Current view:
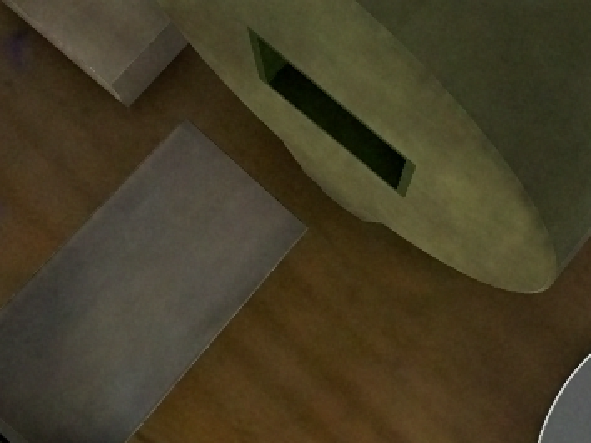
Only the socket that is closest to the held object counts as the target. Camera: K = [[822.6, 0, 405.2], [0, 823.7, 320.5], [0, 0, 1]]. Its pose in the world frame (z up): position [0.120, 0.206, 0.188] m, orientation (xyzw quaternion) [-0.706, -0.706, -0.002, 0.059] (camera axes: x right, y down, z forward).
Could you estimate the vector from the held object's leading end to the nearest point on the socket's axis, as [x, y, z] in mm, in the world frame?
[2.6, 3.2, -0.4]
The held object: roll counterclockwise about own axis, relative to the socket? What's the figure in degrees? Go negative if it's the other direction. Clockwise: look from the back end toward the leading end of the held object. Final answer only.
-13
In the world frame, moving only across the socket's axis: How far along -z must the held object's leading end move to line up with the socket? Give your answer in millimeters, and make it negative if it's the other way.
0.4
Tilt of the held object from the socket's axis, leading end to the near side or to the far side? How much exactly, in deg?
far side, 11 deg
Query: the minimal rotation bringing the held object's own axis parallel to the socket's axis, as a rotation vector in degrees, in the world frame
[7, 8, -2]
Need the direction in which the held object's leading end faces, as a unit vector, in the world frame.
[-0.78, 0.60, -0.19]
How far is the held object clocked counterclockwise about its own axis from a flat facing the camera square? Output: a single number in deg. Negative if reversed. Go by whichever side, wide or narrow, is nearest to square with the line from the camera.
1
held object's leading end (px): [240, 183]
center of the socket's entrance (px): [331, 118]
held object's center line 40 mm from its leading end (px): [61, 381]
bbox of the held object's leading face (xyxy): [174, 115, 309, 242]
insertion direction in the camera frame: [0.63, -0.77, 0.12]
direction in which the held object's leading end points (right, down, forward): [0.58, -0.76, 0.30]
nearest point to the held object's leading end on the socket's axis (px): [260, 201]
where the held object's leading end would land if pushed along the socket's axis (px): [311, 101]
